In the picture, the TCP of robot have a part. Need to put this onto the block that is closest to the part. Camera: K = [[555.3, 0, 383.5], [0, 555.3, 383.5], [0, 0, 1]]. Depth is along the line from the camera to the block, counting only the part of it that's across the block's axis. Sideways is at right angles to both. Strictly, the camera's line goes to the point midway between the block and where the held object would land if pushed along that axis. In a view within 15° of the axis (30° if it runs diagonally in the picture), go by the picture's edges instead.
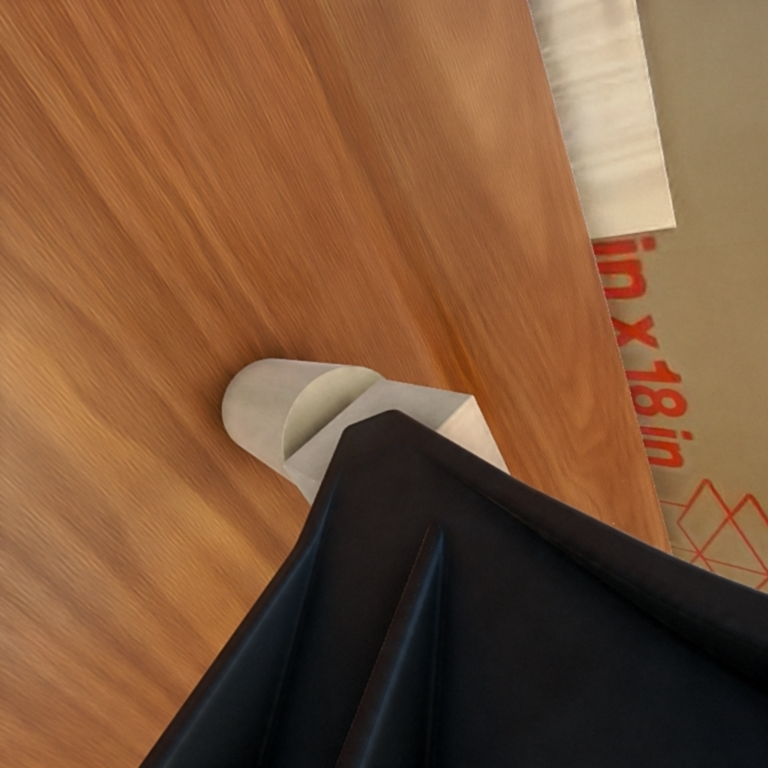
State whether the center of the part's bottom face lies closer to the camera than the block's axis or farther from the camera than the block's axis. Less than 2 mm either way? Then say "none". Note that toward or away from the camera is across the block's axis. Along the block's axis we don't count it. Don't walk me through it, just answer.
Farther
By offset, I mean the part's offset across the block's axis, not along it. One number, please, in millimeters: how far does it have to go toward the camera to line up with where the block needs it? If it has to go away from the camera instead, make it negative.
+3.6 mm
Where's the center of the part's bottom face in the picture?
(365, 470)
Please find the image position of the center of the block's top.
(347, 434)
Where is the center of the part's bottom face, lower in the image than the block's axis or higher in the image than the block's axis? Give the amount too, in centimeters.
0.49 cm lower
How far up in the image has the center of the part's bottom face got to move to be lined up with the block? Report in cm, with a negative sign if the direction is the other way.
0.49
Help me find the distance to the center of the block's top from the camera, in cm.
12.7 cm
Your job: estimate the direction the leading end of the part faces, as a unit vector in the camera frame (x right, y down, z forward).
[-0.60, -0.13, 0.79]
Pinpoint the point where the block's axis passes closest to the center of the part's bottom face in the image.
(365, 444)
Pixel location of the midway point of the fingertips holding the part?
(417, 464)
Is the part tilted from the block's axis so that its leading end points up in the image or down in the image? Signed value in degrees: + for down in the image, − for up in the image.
5
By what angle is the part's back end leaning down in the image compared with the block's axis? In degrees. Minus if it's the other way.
-5
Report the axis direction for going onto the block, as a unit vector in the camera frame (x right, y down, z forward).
[-0.57, -0.20, 0.80]
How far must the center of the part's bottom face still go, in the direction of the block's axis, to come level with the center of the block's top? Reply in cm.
0.75 cm
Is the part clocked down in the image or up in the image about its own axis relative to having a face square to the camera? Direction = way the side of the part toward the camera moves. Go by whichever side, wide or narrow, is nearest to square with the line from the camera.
Up
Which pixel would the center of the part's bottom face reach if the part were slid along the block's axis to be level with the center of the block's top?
(347, 459)
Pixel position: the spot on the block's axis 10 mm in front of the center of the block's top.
(371, 447)
